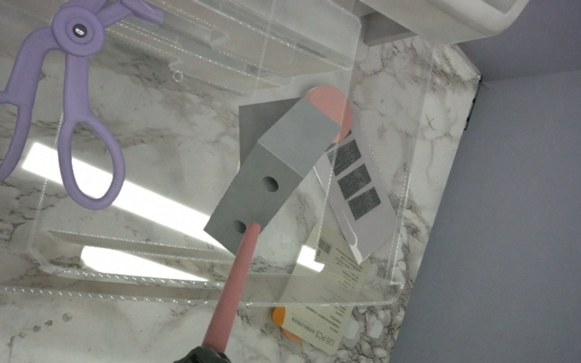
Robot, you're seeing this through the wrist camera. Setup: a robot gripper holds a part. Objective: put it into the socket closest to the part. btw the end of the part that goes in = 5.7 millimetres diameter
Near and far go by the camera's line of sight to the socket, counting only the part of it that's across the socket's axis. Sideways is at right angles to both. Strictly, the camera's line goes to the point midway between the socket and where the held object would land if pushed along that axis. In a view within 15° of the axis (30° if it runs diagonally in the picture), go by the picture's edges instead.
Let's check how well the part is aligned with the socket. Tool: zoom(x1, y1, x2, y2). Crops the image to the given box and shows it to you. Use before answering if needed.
zoom(180, 150, 340, 310)
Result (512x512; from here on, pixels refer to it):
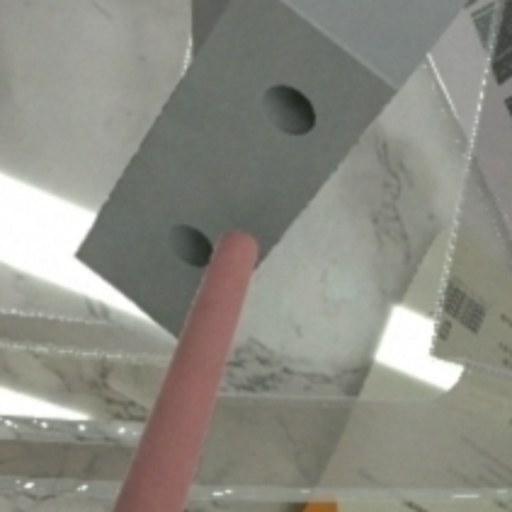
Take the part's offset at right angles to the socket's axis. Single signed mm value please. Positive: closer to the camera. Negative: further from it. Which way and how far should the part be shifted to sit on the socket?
8.1
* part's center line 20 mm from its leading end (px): (191, 382)
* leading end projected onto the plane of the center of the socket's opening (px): (291, 177)
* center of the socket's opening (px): (288, 110)
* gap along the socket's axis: 12.7 mm
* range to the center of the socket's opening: 16.1 cm
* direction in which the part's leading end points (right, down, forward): [0.18, -0.63, 0.76]
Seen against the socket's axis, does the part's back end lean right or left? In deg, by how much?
15 degrees right
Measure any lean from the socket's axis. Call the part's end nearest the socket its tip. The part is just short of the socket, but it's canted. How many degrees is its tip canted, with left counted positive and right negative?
+15°
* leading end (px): (239, 241)
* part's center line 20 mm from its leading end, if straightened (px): (143, 360)
